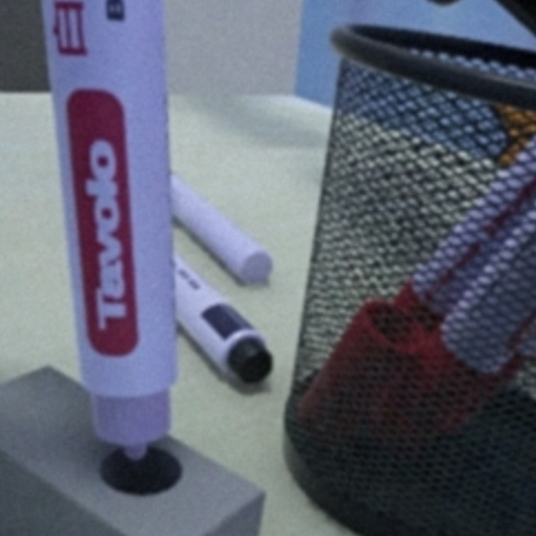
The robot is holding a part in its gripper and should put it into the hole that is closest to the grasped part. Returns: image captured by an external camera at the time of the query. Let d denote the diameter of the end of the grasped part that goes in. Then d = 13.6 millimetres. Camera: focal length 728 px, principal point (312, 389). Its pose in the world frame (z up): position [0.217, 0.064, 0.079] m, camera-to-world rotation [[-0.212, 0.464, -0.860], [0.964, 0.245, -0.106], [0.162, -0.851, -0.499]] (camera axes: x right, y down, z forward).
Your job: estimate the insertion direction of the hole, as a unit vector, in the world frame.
[0.00, 0.00, -1.00]
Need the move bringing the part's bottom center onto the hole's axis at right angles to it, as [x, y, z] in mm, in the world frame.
[1.0, 1.6, 0.0]
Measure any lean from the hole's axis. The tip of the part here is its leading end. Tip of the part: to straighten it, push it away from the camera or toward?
Away
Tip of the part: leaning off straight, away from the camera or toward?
Toward
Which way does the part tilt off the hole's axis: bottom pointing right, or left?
right
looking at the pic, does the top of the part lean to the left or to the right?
left
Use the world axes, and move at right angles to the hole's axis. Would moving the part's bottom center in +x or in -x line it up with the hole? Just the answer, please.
+x
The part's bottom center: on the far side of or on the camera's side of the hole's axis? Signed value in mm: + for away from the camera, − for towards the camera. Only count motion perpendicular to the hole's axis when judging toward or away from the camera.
+2
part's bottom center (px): (135, 458)
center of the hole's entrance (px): (141, 469)
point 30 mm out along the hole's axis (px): (149, 326)
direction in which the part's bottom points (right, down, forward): [-0.04, 0.91, 0.41]
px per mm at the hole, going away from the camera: 3.3
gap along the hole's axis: 1 mm
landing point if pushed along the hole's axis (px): (135, 464)
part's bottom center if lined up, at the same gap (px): (141, 463)
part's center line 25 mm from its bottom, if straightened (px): (141, 340)
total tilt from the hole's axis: 9°
